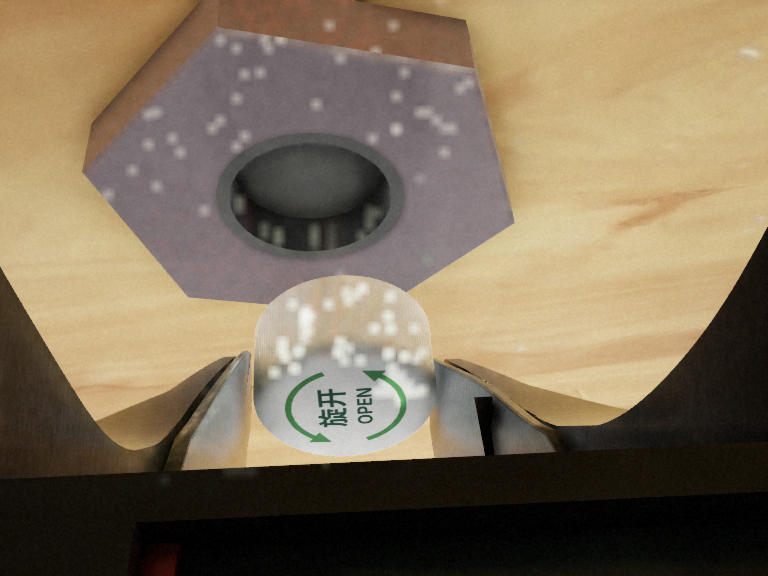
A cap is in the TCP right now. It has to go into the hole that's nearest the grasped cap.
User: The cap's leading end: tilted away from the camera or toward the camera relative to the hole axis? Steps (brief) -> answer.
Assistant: Leading end at [342, 338]
10 mm back along its center line: [344, 382]
If it were straight, that would be at [344, 388]
The difference has a component of 5.1 px toward the camera
At about 2.98 px/mm, that's 5.1 / 2.98 = 1.7 mm
Its tail end leans asin(1.7 / 10) = 10° that way, so its leading end points away from the camera
=> away

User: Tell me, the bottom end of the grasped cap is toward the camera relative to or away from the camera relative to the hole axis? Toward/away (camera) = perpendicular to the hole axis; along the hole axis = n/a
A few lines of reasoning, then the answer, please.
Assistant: Leading end at [342, 338], hole at [310, 201]
Gap along the axis ≈ 32.4 mm
Pushed straight in, it lands at [337, 198]
Its miss has a component of 2.1 px toward the camera
Scale that way ≈ 3.42 px/mm
Offset = 2.1 / 3.42 = 0.6 mm
=> toward

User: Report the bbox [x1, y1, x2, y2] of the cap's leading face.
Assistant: [254, 275, 429, 393]

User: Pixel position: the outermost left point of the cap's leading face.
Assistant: [254, 341]

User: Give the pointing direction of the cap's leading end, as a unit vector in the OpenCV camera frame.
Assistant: [-0.07, -0.70, 0.71]

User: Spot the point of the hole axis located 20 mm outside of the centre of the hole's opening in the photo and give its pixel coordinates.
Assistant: [312, 283]

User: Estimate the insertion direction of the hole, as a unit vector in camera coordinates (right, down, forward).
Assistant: [-0.06, -0.81, 0.58]
